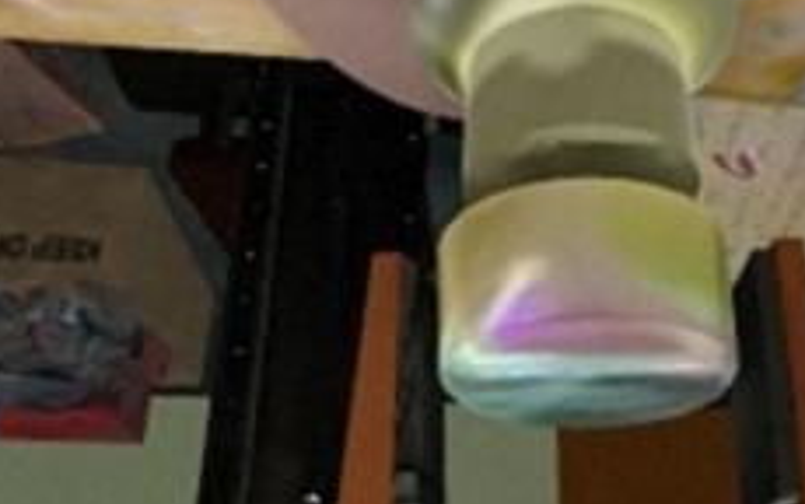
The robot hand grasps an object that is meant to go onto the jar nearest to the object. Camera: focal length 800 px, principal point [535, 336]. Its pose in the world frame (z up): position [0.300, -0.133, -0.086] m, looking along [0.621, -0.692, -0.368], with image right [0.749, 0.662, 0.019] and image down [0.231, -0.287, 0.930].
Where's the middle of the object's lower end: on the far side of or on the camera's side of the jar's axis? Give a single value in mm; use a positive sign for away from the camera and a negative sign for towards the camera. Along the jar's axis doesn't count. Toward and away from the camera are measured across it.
+5.4
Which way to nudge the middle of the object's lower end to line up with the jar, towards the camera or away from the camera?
Towards
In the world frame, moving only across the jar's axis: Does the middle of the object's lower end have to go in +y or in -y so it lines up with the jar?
+y
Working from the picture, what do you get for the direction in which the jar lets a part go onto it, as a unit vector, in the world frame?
[0.00, 0.00, -1.00]
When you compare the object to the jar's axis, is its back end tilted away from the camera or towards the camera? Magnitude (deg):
0 deg
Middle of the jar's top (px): [581, 194]
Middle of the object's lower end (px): [581, 259]
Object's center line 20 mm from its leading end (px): [586, 374]
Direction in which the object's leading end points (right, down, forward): [-0.01, -0.93, 0.37]
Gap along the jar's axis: 9.1 mm
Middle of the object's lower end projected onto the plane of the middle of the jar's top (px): [579, 211]
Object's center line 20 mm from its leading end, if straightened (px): [587, 374]
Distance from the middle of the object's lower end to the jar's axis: 5.4 mm
